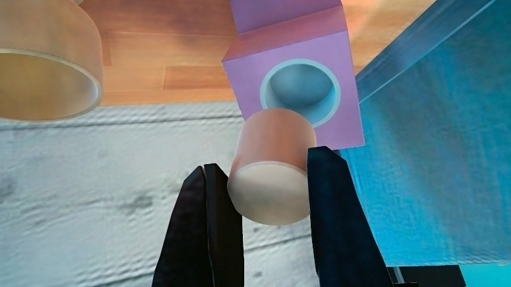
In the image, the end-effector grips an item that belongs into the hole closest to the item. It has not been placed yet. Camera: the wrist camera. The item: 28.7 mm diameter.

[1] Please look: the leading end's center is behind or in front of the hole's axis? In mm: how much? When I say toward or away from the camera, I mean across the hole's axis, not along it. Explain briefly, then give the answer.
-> Leading end at (277, 140), hole at (299, 97)
Gap along the axis ≈ 23.9 mm
Pushed straight in, it lands at (283, 108)
Its miss has a component of 13.1 px away from the viewer
Scale that way ≈ 2.04 px/mm
Offset = 13.1 / 2.04 = 6.4 mm
Final answer: 6.4 mm behind
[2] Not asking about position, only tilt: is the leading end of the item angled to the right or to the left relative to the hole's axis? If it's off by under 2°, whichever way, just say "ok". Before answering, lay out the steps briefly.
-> Leading end at (277, 140)
20 mm back along its center line: (274, 177)
If it were straight, that would be at (270, 176)
The difference has a component of 3.3 px to the right
At about 3.07 px/mm, that's 3.3 / 3.07 = 1.1 mm
Its rear end leans asin(1.1 / 20) = 3° that way, so its leading end points to the left
Final answer: Left
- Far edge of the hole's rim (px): (294, 125)
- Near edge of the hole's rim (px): (304, 63)
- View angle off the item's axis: 37°
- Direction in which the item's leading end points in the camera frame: [0.11, -0.61, 0.79]
